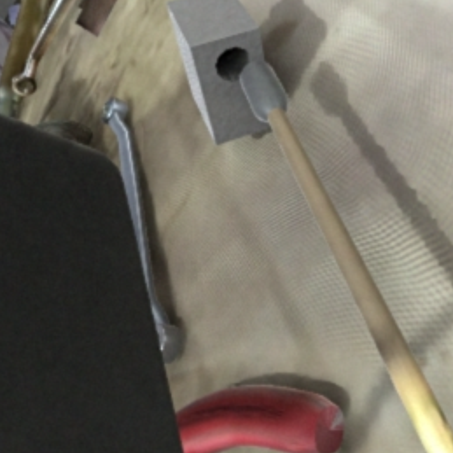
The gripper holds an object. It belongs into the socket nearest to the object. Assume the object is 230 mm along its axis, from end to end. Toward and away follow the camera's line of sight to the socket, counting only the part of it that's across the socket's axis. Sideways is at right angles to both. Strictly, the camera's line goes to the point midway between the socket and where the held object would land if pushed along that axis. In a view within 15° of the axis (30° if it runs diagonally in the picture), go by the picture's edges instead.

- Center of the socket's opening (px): [234, 64]
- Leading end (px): [256, 76]
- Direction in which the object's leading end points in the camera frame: [-0.32, -0.63, 0.70]
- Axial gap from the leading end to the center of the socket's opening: 10.2 mm
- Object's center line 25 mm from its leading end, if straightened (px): [278, 109]
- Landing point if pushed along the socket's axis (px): [248, 64]
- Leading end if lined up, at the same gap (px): [241, 76]

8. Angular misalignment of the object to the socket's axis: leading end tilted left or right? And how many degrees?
4° right

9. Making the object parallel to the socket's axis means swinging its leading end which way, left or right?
Left

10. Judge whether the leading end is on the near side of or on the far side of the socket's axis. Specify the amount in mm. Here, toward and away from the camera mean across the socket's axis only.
3.5 mm to the far side

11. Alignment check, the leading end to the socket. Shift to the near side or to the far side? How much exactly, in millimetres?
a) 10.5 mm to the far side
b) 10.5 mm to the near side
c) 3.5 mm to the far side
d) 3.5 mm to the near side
d
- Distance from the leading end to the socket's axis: 6.1 mm
